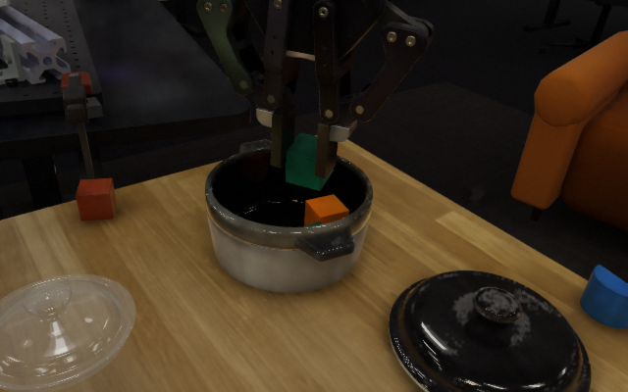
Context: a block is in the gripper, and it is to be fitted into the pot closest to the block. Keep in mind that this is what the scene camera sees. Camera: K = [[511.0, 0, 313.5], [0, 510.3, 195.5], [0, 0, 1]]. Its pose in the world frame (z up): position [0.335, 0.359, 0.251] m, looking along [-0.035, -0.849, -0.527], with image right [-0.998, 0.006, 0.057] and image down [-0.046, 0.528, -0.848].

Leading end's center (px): (309, 176)
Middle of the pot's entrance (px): (290, 182)
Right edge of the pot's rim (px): (367, 186)
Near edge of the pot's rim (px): (286, 227)
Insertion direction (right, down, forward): [-0.06, 0.85, 0.53]
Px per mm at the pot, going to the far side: 0.7
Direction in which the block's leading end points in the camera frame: [-0.01, 0.77, 0.63]
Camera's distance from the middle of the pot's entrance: 38.0 cm

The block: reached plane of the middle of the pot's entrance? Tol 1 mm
No
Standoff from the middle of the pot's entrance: 17.3 mm
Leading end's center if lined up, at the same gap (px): (290, 161)
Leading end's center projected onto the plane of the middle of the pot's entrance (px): (308, 197)
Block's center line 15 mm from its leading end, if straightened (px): (311, 157)

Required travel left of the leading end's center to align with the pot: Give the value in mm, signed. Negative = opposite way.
+13.9

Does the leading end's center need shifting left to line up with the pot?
Yes

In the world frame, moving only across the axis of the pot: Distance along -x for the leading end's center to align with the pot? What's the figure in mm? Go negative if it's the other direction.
-13.8

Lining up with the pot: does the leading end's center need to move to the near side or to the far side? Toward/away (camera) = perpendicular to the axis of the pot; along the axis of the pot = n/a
Far side

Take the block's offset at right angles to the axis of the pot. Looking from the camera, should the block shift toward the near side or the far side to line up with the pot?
Far side

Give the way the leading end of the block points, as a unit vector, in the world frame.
[-0.05, -0.13, -0.99]

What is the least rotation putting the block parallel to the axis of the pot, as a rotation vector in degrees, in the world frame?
[8, -3, 0]

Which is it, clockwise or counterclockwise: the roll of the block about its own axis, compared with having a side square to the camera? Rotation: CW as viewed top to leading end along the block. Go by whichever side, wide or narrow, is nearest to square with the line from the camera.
Clockwise

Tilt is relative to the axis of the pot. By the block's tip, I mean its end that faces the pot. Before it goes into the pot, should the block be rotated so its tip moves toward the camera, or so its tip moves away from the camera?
It should be rotated so its tip moves toward the camera.

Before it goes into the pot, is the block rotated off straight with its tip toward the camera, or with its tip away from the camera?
It's rotated with its tip away from the camera.

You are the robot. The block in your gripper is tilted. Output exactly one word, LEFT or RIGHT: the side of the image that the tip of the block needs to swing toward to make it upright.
LEFT

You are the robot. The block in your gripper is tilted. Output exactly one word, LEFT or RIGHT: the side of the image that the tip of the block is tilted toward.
RIGHT
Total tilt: 8.0°
